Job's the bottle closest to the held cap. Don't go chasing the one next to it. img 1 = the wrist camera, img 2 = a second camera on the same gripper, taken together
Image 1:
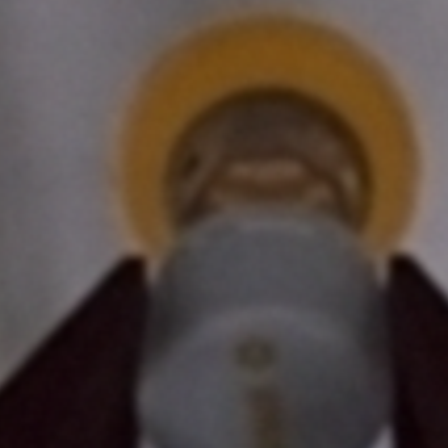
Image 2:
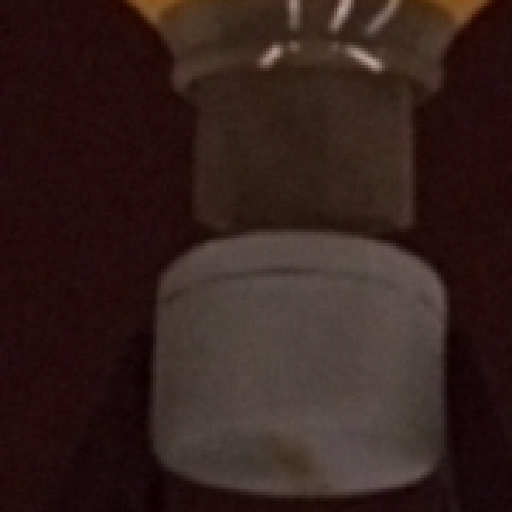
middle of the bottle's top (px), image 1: (268, 233)
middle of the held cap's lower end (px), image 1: (268, 295)
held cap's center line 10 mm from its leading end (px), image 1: (266, 353)
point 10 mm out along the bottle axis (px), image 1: (268, 256)
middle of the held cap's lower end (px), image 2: (301, 297)
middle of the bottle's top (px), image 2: (305, 224)
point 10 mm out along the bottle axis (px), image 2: (304, 310)
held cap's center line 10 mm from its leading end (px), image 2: (299, 382)
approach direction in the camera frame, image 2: [0.01, -0.95, 0.32]
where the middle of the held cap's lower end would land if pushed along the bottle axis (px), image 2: (302, 219)
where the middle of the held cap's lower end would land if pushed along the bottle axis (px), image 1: (268, 272)

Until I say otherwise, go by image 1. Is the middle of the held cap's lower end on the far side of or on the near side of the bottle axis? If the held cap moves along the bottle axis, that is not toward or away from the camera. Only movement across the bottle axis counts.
far side

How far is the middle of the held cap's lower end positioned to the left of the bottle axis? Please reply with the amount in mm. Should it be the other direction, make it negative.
0.1

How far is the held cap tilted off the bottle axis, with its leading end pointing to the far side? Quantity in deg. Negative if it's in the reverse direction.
-22

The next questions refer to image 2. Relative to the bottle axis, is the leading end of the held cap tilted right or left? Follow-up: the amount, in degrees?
1° right

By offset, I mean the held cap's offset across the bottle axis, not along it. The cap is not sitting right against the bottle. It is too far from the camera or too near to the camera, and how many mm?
Too near to the camera, by 5.7 mm.

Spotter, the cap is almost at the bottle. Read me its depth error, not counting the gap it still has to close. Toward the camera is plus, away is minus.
+5.7 mm
